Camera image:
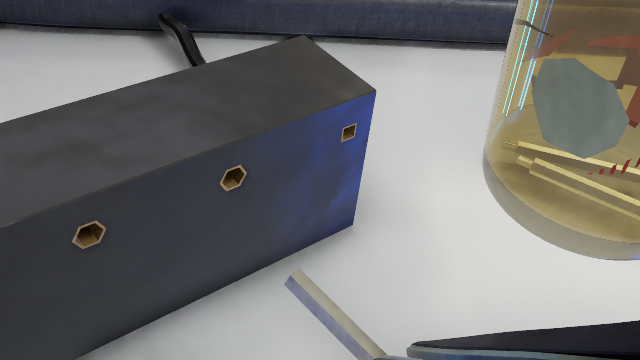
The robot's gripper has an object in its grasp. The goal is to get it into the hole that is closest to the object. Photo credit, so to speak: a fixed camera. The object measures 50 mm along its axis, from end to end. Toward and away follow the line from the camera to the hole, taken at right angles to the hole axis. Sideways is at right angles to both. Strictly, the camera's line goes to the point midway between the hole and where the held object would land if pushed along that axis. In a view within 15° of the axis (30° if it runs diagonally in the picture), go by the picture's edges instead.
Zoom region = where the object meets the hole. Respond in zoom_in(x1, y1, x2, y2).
zoom_in(130, 70, 420, 360)
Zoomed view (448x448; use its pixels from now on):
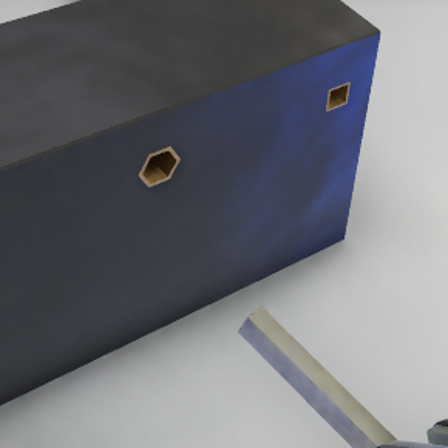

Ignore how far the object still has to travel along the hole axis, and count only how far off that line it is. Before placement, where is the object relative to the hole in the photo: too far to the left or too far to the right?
It's too far to the left.

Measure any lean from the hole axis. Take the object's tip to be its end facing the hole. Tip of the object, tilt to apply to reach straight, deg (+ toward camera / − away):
-13°

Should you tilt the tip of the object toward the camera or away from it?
away

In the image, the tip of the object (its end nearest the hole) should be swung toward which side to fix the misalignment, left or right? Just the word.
right

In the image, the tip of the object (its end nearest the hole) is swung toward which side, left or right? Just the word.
left

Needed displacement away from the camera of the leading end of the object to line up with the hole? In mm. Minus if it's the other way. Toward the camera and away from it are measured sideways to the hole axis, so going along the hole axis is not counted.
-0.5
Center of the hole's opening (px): (159, 167)
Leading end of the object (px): (251, 321)
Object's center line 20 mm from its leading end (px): (355, 424)
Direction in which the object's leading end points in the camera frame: [-0.69, -0.63, 0.36]

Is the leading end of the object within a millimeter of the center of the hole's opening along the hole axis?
No
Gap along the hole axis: 30.7 mm
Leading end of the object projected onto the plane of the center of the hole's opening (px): (135, 192)
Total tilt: 13 degrees
